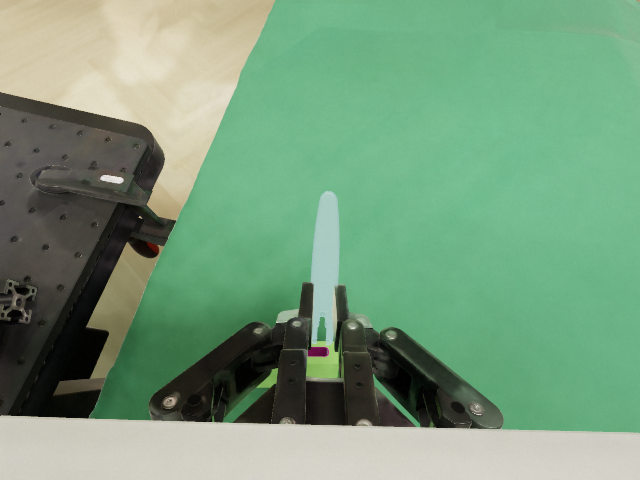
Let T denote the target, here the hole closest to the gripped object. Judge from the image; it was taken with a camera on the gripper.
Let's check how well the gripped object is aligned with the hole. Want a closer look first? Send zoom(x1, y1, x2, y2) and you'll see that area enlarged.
zoom(270, 260, 370, 360)
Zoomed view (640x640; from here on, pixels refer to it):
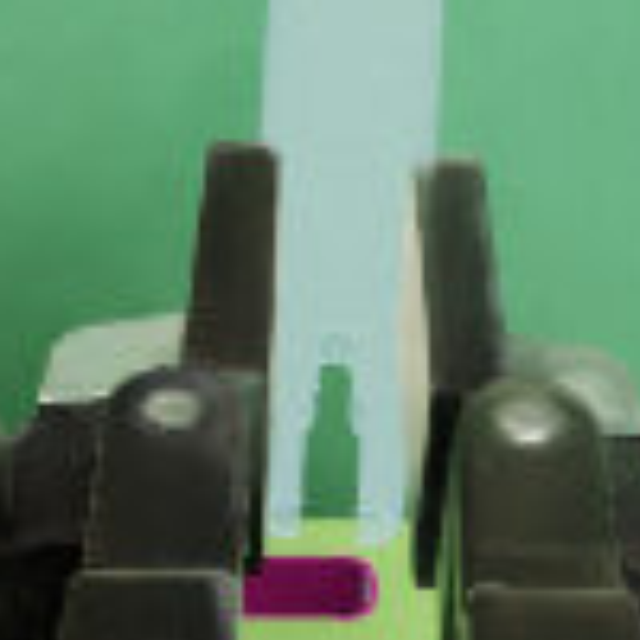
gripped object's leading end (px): [328, 521]
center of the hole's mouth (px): [289, 587]
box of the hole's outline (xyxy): [208, 557, 369, 617]
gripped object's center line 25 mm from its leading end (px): [337, 355]
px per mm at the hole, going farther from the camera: 8.1
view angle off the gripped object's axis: 41°
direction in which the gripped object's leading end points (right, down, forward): [-0.03, 0.85, 0.52]
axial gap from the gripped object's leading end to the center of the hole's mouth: 11.1 mm
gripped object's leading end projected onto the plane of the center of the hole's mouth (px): [325, 575]

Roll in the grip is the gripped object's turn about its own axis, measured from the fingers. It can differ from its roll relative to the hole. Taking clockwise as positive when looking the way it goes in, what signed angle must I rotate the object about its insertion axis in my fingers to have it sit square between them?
-4°

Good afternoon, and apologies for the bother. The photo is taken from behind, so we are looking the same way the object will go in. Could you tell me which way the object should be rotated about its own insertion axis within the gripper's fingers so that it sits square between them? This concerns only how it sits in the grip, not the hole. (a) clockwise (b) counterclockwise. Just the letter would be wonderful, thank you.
b

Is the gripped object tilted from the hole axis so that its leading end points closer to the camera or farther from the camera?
closer

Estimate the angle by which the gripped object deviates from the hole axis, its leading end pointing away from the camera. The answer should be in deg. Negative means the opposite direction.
-9

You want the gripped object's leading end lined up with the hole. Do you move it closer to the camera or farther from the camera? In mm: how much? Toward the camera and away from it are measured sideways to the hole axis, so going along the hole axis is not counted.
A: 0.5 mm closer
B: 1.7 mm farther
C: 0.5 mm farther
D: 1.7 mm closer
D
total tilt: 9°
